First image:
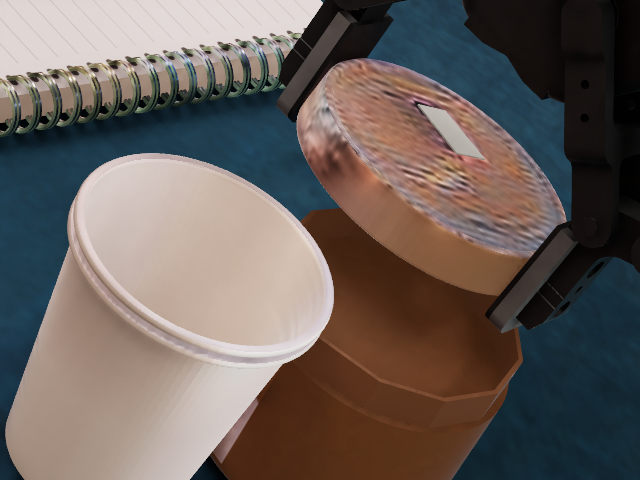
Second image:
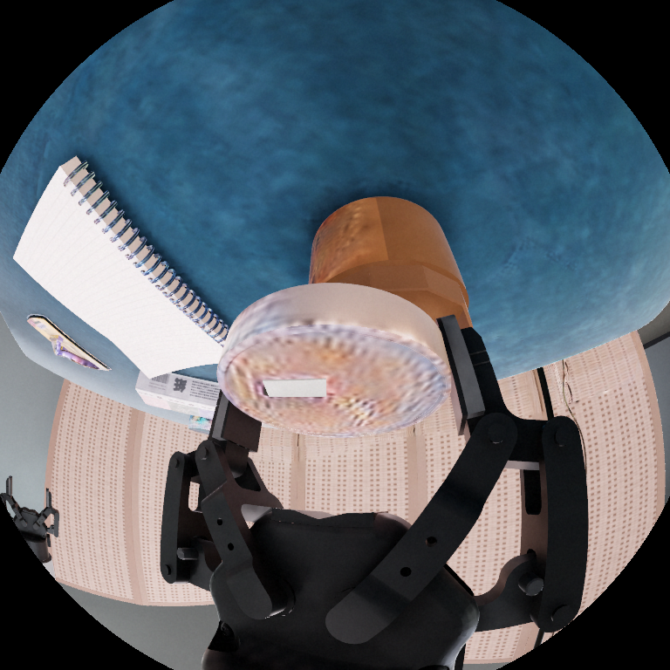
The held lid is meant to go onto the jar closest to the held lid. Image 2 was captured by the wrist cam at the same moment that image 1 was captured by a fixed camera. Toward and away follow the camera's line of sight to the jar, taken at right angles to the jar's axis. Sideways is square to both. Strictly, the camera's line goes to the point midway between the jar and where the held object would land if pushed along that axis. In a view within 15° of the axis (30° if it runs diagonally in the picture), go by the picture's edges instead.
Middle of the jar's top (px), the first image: (403, 300)
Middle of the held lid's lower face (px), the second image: (335, 368)
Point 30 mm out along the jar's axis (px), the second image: (397, 406)
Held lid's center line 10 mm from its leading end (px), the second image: (334, 391)
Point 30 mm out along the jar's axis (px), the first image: (450, 225)
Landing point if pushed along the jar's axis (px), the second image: (335, 329)

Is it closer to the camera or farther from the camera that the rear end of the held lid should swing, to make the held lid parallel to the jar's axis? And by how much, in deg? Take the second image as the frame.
10° farther

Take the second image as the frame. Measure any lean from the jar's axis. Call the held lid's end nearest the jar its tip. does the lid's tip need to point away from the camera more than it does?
no
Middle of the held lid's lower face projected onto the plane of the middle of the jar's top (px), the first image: (392, 236)
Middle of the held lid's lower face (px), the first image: (419, 193)
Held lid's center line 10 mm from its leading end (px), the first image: (438, 167)
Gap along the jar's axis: 18 mm
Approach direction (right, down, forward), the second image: [0.01, -0.86, 0.51]

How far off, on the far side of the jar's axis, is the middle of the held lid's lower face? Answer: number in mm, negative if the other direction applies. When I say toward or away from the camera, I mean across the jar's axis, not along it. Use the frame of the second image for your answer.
-13

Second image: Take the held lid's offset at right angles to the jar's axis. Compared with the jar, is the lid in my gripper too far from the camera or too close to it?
It's too close to the camera.
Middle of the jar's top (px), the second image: (391, 341)
